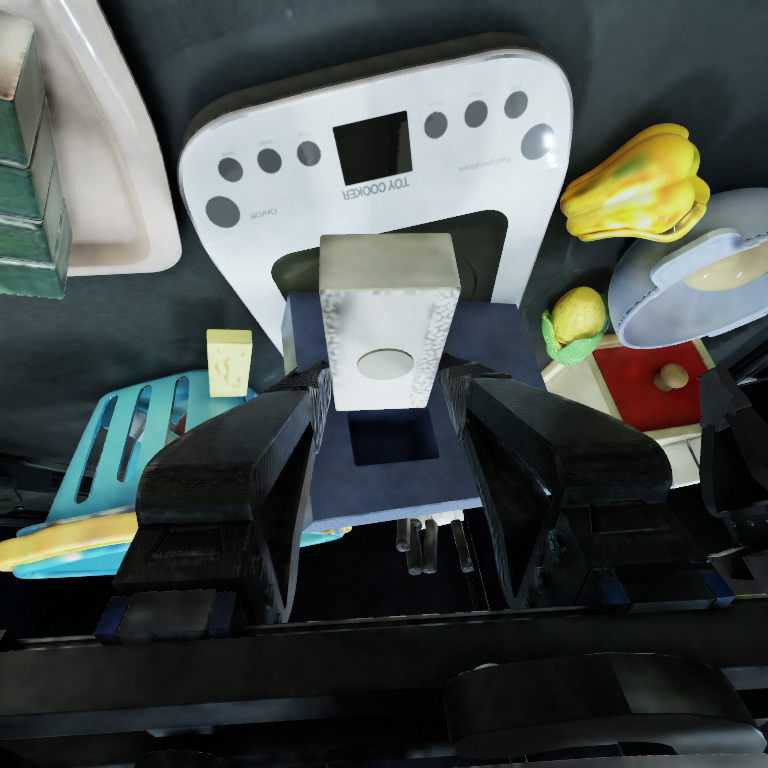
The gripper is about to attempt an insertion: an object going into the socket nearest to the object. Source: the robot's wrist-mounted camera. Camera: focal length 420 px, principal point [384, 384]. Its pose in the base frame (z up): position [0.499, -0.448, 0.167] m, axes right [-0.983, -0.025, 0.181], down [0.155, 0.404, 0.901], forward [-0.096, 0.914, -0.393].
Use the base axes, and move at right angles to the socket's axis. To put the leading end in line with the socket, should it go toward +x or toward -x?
-x
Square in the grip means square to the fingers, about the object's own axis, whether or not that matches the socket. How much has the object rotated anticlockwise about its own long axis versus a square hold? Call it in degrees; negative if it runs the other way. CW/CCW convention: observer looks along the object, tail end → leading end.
1
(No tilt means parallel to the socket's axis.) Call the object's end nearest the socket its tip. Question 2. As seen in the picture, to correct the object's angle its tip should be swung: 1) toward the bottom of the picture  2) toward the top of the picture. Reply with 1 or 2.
2
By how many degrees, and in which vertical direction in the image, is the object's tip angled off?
2° down
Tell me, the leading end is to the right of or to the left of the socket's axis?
left
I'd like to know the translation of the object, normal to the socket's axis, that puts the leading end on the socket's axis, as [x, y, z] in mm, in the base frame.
[-12.1, 3.8, 13.0]
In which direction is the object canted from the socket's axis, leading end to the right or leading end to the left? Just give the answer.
right
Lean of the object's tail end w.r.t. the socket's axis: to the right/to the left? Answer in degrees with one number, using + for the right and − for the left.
-16
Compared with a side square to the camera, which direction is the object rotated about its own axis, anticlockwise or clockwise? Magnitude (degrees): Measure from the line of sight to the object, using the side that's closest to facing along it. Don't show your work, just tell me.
anticlockwise, 7 degrees
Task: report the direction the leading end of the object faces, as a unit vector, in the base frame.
[0.03, 1.00, 0.08]
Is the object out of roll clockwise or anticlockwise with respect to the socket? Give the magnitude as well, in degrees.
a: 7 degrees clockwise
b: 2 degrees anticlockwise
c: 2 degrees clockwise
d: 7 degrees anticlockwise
a
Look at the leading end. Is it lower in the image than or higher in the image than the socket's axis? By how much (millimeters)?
higher, 10.4 mm
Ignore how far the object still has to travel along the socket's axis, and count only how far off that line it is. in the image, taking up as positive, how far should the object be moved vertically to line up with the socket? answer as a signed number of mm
-10.4 mm
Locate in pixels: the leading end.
[379, 387]
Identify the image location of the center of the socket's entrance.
[393, 434]
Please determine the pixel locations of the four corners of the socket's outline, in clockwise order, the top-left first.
[346, 410], [427, 406], [440, 458], [354, 466]
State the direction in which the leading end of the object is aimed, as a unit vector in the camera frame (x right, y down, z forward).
[-0.04, 0.48, 0.88]
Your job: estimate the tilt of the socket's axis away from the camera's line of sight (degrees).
28 degrees
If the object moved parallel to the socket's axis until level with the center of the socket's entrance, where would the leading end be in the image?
[363, 409]
